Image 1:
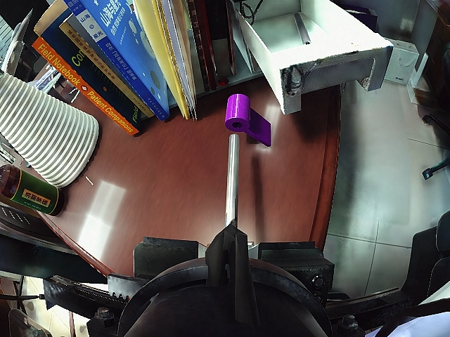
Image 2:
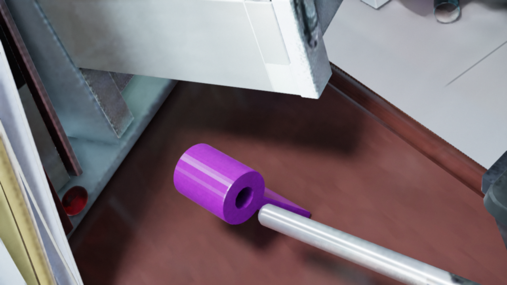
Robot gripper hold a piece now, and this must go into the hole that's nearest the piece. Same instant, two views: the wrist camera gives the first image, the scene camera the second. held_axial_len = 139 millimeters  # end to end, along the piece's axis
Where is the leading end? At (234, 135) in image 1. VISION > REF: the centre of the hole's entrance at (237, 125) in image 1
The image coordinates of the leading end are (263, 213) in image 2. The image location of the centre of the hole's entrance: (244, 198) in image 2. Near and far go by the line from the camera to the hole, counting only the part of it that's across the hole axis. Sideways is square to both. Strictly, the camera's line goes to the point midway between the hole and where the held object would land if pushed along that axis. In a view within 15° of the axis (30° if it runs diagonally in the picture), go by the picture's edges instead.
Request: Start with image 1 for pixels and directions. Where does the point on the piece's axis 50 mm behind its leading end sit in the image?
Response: (233, 178)
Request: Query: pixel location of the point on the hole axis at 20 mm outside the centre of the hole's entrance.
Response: (235, 141)
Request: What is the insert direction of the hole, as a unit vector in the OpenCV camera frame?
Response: [0.10, -0.91, 0.41]
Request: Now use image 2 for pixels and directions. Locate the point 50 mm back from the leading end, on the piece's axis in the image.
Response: (357, 250)
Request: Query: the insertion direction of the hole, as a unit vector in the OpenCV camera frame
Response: [-0.70, -0.36, 0.61]
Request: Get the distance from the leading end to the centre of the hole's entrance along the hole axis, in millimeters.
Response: 13.5 mm
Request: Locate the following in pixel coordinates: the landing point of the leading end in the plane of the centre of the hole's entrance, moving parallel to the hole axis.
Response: (241, 200)
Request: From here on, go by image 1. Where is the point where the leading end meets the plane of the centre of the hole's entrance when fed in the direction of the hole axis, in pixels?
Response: (235, 125)
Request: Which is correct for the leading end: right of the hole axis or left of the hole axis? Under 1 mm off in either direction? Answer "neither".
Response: Left
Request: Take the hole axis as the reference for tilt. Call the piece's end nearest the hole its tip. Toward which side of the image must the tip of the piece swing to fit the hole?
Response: Right
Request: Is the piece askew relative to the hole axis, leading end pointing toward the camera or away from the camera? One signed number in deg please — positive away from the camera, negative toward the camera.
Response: 8
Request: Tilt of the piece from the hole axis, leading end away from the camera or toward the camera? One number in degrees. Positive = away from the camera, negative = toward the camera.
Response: 8
